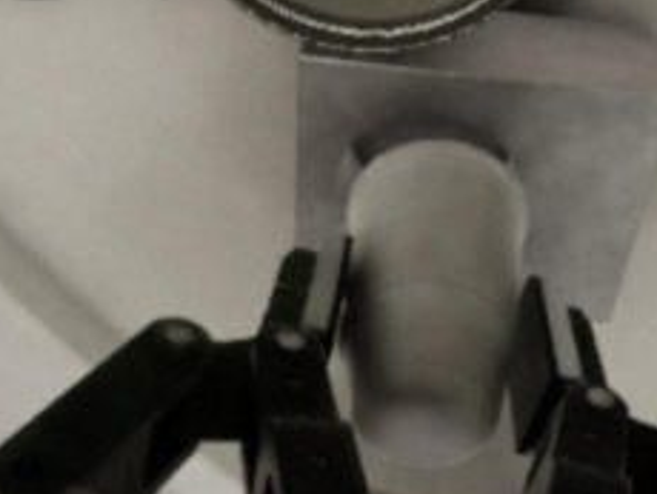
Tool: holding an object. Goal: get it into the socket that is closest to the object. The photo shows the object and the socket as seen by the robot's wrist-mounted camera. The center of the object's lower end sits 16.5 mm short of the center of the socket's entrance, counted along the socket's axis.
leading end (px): (437, 215)
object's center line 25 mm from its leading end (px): (434, 278)
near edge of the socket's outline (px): (431, 113)
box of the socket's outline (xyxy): [336, 113, 517, 256]
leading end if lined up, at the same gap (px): (424, 228)
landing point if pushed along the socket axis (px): (439, 177)

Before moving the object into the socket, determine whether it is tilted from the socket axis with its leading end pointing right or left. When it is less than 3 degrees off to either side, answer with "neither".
neither

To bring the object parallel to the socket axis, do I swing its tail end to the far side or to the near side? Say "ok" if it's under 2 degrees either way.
far side

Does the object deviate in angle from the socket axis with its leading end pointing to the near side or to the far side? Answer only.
far side

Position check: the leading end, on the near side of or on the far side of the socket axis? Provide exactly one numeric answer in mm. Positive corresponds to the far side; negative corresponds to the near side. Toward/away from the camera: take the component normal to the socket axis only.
-4.6

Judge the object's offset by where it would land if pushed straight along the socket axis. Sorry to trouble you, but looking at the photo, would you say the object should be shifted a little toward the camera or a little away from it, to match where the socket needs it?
away
